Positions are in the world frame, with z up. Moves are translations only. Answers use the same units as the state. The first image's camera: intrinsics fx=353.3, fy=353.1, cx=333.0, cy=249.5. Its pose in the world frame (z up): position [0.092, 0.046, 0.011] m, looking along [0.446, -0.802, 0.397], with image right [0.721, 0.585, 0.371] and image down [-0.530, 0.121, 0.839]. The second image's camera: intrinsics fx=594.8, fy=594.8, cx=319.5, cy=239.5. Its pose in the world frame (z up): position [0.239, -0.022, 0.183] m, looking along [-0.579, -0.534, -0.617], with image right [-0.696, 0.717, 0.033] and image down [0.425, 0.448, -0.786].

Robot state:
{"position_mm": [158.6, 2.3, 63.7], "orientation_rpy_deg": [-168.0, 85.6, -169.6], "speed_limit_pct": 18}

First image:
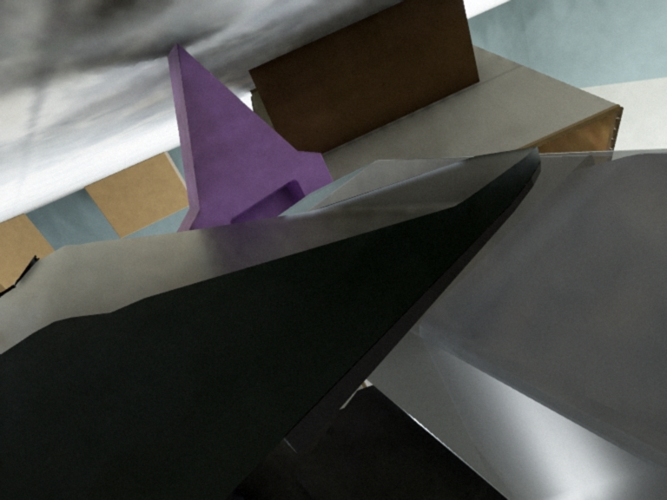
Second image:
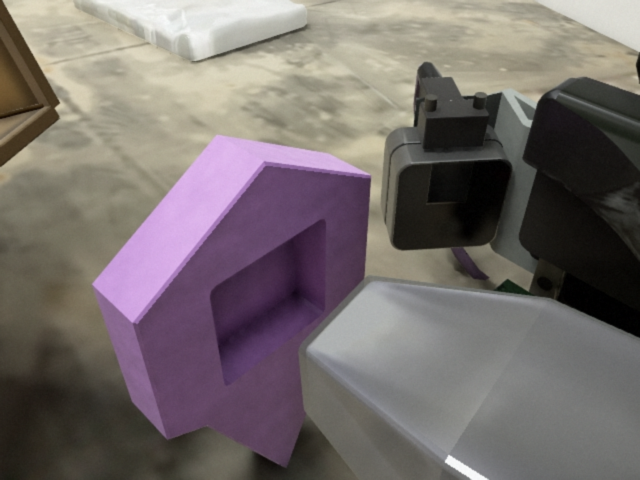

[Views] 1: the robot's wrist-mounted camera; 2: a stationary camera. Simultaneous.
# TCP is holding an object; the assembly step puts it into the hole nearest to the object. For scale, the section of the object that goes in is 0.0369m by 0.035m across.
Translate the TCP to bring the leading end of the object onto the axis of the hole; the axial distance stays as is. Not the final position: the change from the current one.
[1.9, 0.0, 0.7]
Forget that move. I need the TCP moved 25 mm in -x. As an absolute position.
[133.6, 2.3, 63.7]
